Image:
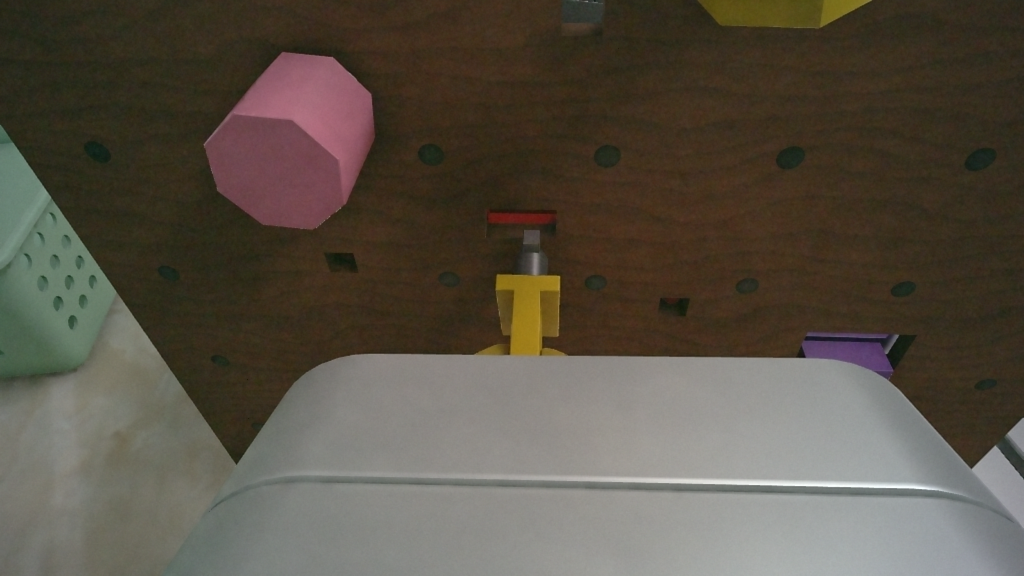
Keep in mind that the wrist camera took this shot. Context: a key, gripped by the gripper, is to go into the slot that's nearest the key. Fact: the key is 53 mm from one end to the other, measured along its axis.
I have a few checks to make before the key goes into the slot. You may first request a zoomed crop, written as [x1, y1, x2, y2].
[390, 170, 630, 410]
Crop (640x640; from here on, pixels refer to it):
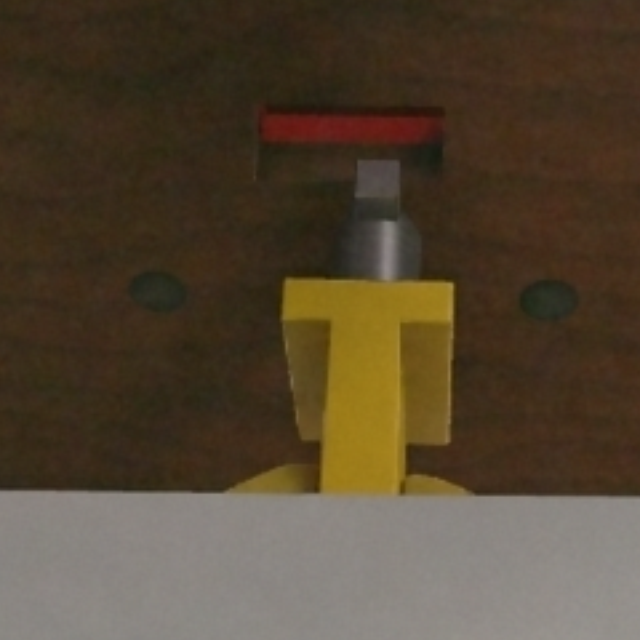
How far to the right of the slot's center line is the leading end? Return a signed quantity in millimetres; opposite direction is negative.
3.3
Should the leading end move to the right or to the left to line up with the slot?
left
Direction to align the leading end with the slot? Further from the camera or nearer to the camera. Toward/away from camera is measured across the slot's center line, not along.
nearer
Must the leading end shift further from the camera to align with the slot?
no
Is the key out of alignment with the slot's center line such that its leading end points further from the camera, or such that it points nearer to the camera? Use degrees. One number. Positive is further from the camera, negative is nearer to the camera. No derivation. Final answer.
-15
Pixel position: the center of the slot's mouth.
(347, 143)
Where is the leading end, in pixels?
(378, 206)
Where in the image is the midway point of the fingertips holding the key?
(362, 514)
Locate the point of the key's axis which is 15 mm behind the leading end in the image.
(372, 348)
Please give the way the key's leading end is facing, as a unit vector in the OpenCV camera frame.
[0.06, -0.87, 0.48]
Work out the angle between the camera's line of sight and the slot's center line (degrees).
40
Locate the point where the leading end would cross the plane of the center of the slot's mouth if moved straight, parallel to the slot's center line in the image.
(380, 176)
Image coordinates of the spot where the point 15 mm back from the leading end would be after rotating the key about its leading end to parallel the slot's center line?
(372, 321)
